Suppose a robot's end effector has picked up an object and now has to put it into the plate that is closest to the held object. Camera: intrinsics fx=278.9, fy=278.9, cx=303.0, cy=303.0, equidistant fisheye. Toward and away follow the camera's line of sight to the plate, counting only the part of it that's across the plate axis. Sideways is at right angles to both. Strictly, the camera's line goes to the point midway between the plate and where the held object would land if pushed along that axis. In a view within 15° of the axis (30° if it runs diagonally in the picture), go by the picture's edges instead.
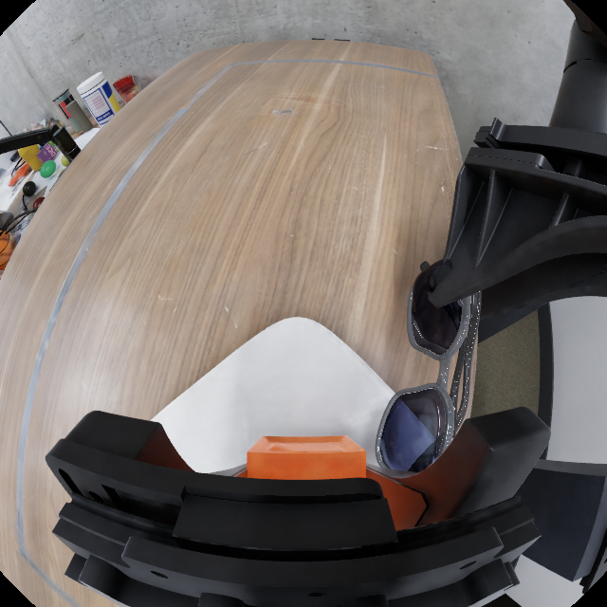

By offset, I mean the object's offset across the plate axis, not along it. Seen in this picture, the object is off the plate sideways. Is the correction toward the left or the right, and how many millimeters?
Toward the left, 8.5 mm
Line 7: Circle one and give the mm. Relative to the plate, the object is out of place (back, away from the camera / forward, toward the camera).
Forward, toward the camera, 20.5 mm
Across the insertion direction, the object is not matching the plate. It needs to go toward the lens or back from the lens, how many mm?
Back from the lens, 20.5 mm.
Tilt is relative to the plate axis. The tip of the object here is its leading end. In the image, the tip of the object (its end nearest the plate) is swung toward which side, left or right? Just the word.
left
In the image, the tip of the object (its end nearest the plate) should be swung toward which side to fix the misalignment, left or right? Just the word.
right
